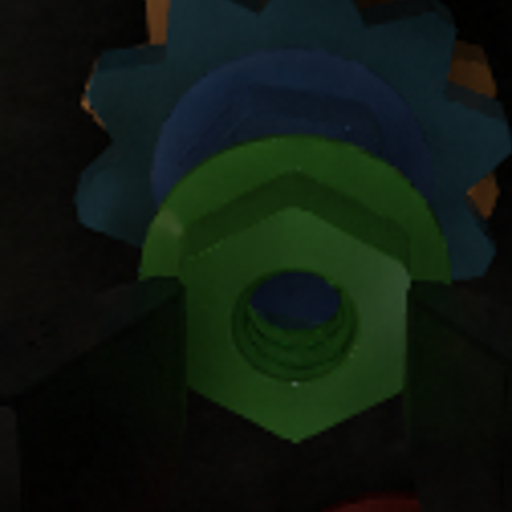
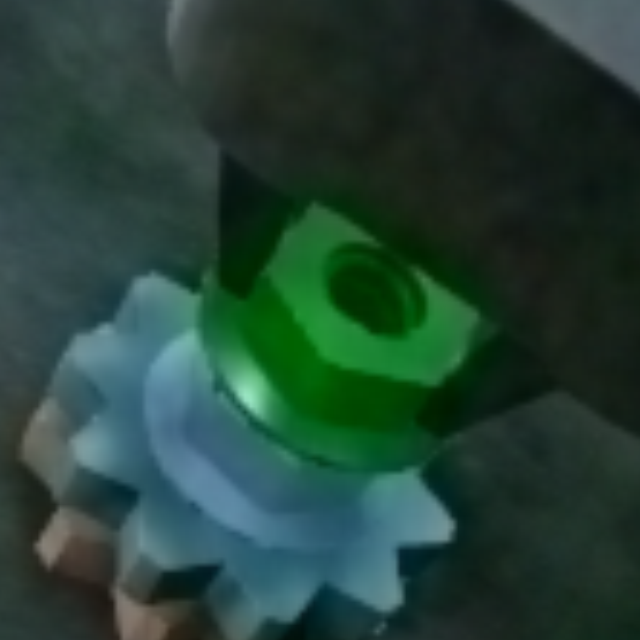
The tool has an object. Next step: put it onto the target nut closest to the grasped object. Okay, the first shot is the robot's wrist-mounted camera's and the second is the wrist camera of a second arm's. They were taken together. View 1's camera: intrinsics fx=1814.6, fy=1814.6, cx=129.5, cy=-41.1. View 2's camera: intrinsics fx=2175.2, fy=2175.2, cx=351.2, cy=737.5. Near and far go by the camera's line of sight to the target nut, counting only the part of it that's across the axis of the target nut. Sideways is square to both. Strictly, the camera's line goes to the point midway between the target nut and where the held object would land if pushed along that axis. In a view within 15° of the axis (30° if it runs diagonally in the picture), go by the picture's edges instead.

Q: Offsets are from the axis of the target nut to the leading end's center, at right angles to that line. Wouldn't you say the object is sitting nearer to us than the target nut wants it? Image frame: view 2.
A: Yes

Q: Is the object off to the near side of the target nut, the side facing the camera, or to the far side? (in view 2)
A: near
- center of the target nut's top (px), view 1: (292, 219)
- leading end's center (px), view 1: (294, 275)
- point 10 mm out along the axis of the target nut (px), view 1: (292, 255)
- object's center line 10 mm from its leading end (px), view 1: (294, 316)
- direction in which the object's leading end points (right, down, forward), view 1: [0.09, -0.27, 0.96]
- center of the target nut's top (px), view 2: (308, 382)
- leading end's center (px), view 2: (331, 354)
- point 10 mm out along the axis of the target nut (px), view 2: (344, 331)
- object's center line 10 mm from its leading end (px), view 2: (367, 302)
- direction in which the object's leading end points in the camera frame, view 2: [-0.41, 0.45, 0.79]
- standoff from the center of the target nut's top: 9 mm
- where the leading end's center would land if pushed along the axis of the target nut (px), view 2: (301, 397)
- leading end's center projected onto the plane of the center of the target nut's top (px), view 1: (294, 243)
